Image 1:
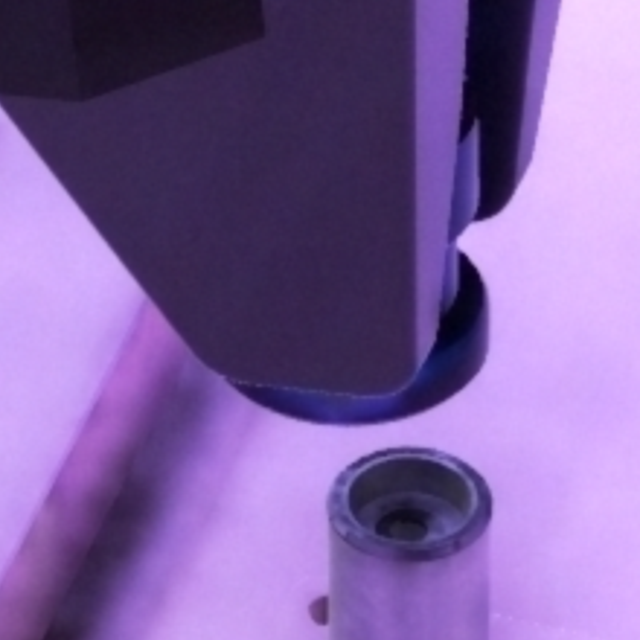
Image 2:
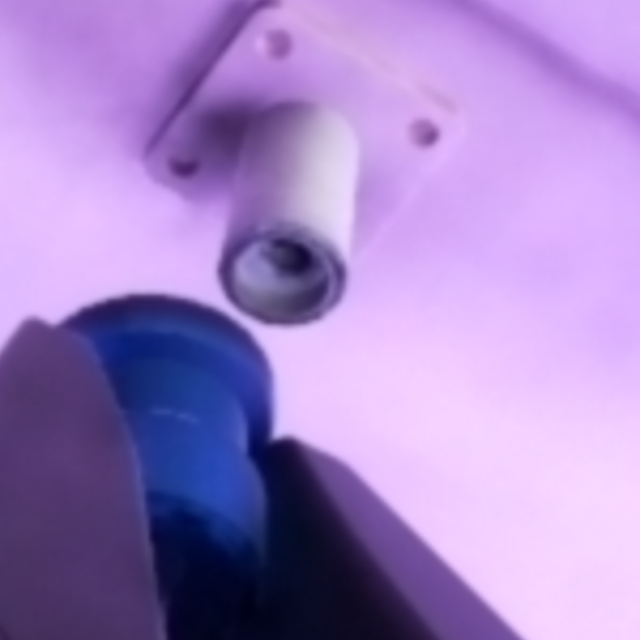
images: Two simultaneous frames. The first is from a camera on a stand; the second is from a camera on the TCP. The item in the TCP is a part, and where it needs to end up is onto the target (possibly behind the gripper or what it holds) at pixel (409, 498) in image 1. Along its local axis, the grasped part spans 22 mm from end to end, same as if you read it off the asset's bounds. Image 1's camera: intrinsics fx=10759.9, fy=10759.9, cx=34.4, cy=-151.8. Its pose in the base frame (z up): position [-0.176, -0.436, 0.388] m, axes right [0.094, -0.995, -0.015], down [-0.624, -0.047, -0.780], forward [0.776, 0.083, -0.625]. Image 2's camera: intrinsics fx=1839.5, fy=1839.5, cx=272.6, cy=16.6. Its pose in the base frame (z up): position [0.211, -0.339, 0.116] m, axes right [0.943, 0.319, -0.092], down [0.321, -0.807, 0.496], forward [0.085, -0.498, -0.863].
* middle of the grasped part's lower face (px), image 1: (349, 348)
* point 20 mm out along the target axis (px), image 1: (412, 197)
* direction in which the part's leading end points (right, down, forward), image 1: [0.03, 0.84, 0.55]
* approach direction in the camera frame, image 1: [0.02, 0.78, 0.63]
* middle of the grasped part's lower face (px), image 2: (152, 384)
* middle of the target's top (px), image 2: (281, 278)
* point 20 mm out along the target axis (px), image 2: (250, 503)
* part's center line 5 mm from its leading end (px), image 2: (147, 448)
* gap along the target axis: 16.1 mm
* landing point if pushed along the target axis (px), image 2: (189, 214)
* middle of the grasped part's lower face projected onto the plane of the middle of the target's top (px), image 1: (348, 590)

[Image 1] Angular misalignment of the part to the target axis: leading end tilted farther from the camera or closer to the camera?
closer

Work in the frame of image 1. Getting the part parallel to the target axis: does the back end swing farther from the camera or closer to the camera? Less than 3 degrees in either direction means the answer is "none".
closer

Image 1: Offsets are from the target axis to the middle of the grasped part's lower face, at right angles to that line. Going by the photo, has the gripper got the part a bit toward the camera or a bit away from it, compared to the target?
A bit toward the camera, 6.9 mm.

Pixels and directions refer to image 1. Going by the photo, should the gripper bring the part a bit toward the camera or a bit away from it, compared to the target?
A bit away from the camera, 6.9 mm.

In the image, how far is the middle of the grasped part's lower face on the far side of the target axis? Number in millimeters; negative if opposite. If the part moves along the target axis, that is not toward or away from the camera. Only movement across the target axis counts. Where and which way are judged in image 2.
-3.8

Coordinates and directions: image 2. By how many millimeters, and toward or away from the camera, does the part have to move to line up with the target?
3.8 mm away from the camera.

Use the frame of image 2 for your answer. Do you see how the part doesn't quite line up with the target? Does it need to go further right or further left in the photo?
It needs to go further right.

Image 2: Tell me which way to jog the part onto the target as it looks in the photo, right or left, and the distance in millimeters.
Right, 6.5 millimeters
